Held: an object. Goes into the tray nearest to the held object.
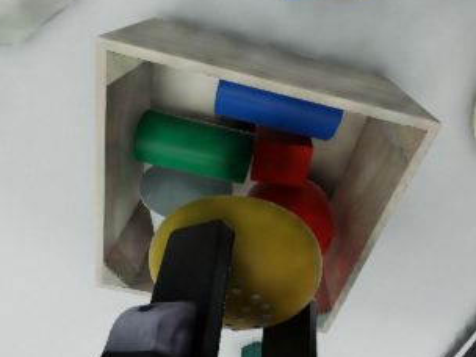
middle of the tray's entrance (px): (238, 220)
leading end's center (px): (236, 253)
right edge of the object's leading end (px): (317, 262)
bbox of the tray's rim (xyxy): [102, 49, 431, 327]
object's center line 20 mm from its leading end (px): (231, 299)
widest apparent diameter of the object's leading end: 164 px
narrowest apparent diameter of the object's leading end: 103 px
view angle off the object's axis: 53 degrees
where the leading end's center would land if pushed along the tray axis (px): (240, 221)
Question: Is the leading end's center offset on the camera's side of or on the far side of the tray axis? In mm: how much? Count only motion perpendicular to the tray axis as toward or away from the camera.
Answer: 0 mm
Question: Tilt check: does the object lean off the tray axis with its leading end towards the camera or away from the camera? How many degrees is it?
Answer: towards, 8 degrees
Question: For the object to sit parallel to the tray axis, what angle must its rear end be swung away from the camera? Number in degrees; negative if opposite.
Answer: -8
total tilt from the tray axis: 8 degrees
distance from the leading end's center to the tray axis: 1 mm
